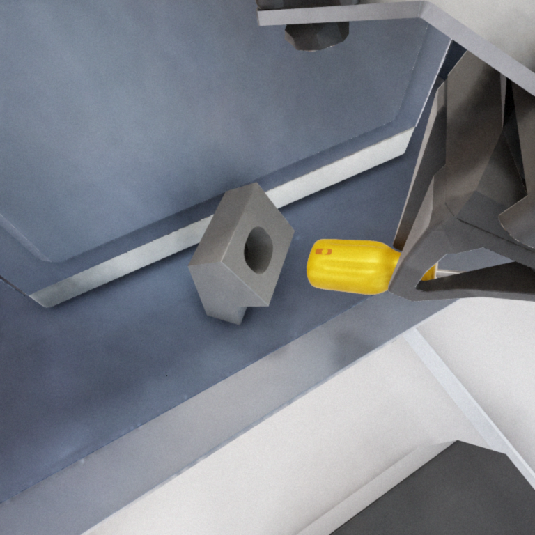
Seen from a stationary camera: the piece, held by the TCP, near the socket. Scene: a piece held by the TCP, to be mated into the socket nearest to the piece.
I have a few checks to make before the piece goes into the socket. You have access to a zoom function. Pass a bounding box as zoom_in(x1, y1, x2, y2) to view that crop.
zoom_in(210, 80, 530, 400)
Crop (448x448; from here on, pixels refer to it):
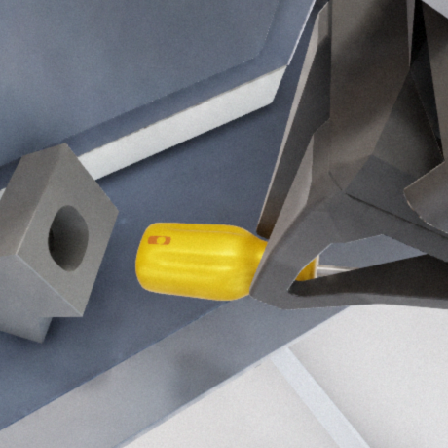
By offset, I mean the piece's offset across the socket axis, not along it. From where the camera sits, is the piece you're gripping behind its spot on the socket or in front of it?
Behind
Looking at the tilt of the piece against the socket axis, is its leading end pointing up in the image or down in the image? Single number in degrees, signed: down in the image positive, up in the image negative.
-9.9
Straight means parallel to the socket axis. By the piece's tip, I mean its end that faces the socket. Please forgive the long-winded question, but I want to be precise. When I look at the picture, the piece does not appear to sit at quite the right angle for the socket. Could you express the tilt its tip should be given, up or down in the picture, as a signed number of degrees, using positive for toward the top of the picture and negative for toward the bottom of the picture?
-9.9°
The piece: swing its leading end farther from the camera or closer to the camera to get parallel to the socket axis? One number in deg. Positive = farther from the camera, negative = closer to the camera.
8.0
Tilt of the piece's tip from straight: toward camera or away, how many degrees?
Toward, 8.0°
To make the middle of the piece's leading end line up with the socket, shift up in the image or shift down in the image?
Up
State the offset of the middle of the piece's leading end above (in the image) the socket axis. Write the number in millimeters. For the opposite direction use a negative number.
-11
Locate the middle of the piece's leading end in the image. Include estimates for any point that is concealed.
[145, 256]
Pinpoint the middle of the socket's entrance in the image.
[69, 238]
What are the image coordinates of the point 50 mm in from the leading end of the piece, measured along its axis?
[277, 267]
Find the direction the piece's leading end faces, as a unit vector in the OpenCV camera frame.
[-0.87, -0.08, 0.49]
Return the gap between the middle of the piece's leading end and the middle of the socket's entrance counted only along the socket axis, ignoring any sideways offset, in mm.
31 mm
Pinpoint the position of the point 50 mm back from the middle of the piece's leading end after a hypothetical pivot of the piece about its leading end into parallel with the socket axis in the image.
[272, 243]
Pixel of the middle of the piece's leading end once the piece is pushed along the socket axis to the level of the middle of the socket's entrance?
[84, 262]
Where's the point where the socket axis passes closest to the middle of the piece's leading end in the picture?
[130, 229]
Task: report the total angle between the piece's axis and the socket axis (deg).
12.7°
